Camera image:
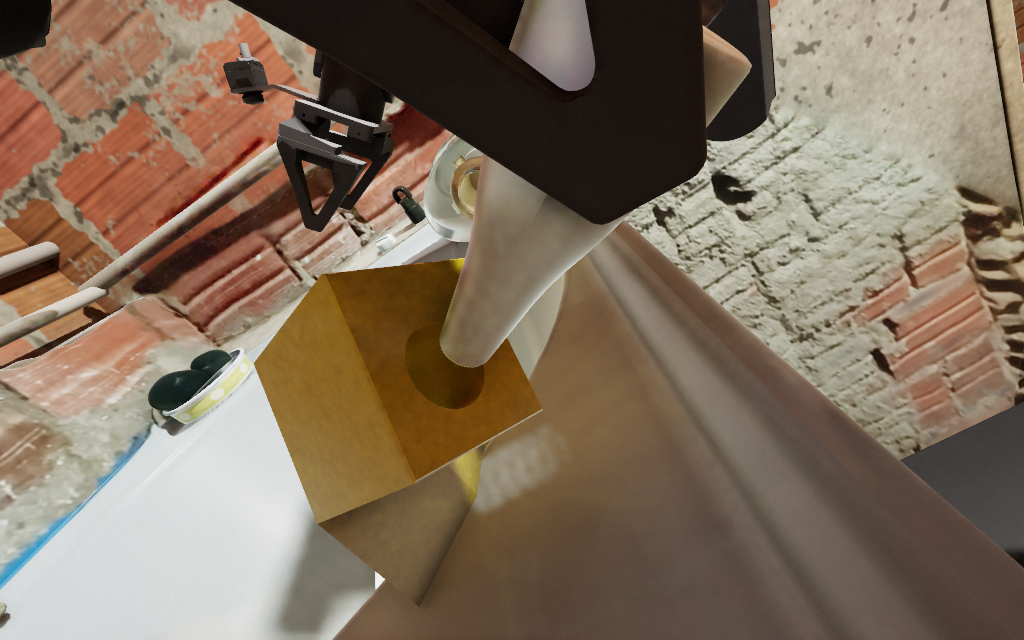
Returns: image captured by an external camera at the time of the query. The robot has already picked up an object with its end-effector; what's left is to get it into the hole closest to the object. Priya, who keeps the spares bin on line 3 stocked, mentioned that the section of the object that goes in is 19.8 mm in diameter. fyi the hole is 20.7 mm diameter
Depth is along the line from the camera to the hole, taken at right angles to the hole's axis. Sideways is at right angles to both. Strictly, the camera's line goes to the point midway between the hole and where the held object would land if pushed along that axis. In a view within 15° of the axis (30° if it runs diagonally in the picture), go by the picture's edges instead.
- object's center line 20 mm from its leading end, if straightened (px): (524, 305)
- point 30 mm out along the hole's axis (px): (538, 301)
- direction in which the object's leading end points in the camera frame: [-0.40, 0.65, 0.64]
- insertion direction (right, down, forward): [-0.64, 0.43, 0.63]
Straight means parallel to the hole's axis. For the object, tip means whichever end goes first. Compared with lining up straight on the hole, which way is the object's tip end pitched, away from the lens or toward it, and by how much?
Away from the lens, 3°
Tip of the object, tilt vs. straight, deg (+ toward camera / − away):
-3°
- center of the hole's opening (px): (447, 363)
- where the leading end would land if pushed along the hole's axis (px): (453, 354)
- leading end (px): (464, 346)
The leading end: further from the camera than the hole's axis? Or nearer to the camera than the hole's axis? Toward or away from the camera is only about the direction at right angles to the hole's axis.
further
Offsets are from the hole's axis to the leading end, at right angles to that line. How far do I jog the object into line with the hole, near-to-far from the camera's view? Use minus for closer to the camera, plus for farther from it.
-3 mm
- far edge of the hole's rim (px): (474, 344)
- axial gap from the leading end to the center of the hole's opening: 5 mm
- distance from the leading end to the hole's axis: 3 mm
